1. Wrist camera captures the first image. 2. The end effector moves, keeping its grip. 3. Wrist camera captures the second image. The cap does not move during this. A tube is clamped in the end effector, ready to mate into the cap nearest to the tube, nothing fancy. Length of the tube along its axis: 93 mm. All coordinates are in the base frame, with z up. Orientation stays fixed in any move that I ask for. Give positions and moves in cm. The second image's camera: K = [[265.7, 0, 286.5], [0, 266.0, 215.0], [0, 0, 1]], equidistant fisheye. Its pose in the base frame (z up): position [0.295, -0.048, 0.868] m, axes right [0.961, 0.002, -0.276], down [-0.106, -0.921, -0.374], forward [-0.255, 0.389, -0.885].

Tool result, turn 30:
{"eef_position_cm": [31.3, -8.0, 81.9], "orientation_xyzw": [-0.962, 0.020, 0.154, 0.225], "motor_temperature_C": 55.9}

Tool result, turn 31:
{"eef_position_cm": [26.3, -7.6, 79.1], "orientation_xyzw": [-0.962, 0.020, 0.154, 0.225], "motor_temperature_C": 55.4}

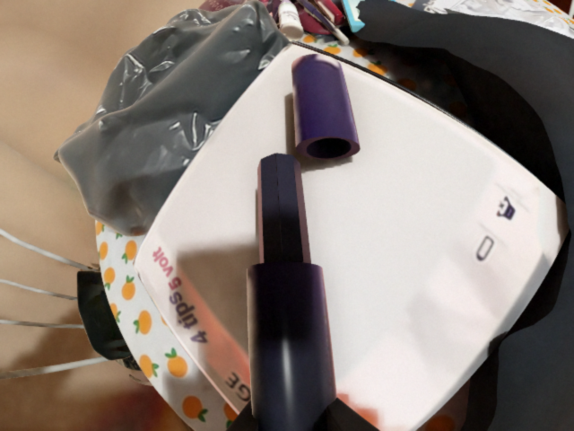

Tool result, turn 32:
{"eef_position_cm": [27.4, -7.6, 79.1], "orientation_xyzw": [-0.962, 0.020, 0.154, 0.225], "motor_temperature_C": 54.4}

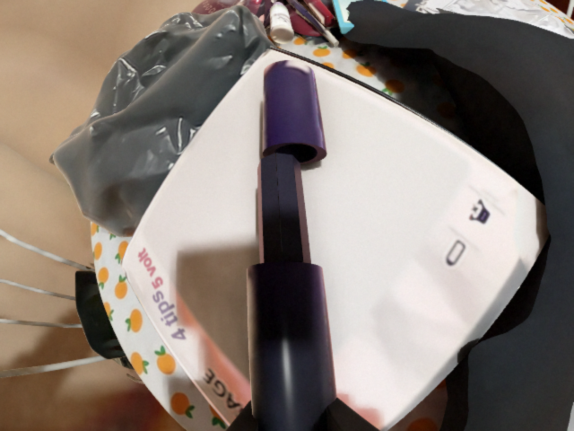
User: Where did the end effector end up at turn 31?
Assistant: [26.3, -7.6, 79.1]

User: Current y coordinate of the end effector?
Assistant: -7.6

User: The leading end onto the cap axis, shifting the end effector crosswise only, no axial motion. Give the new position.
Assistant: [27.9, -7.6, 79.0]
